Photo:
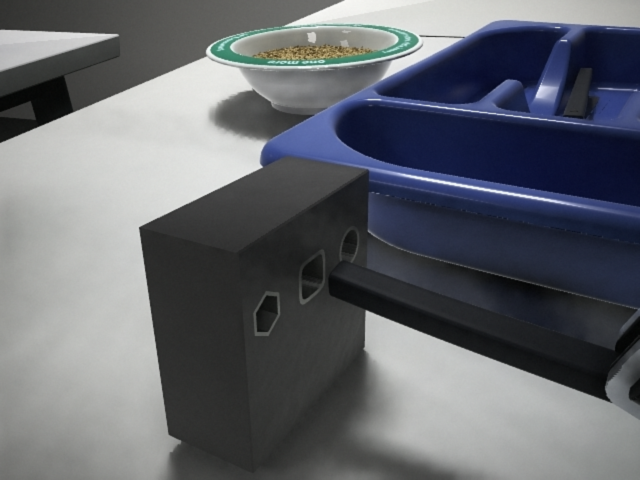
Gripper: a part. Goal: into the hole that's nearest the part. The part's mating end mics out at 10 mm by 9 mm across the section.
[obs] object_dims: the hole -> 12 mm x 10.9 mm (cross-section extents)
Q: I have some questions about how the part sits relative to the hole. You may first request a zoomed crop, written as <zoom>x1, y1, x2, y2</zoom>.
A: <zoom>250, 150, 430, 330</zoom>
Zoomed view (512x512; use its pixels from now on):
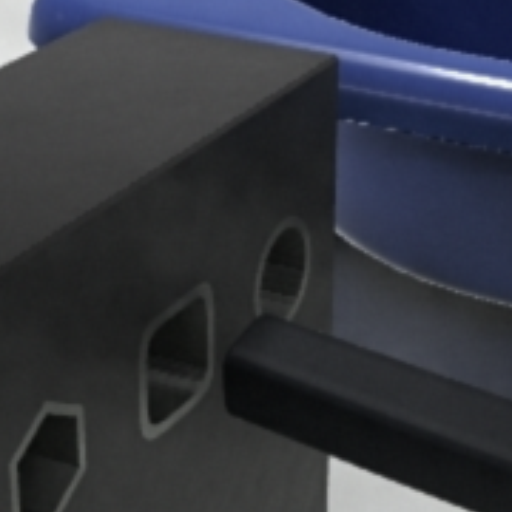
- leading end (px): [241, 362]
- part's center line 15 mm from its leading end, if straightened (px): [375, 397]
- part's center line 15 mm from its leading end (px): [375, 407]
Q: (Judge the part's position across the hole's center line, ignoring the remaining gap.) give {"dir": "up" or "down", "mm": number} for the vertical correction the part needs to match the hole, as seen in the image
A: {"dir": "down", "mm": 1.5}
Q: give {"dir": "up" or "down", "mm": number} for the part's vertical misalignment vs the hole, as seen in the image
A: {"dir": "up", "mm": 1.5}
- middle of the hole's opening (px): [178, 361]
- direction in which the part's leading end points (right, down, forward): [-0.87, -0.27, 0.41]
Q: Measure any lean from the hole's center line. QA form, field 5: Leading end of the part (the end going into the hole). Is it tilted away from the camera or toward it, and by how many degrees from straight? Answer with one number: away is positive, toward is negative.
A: -3°
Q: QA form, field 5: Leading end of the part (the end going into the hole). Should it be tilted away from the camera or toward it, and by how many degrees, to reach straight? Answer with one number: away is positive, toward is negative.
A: 3°
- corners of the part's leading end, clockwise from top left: [264, 303], [263, 368], [218, 421], [218, 355]
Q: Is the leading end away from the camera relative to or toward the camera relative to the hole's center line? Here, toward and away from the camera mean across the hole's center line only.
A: away
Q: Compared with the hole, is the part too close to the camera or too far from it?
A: Too far
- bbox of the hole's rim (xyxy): [145, 289, 208, 435]
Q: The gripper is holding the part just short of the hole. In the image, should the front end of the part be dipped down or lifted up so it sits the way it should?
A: down
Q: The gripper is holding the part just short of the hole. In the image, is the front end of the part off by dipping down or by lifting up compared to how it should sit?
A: up
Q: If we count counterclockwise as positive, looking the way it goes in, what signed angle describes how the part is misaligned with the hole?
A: 9°
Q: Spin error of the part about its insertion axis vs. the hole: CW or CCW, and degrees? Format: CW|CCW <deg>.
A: CCW 9
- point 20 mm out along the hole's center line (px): [359, 409]
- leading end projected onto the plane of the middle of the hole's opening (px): [210, 354]
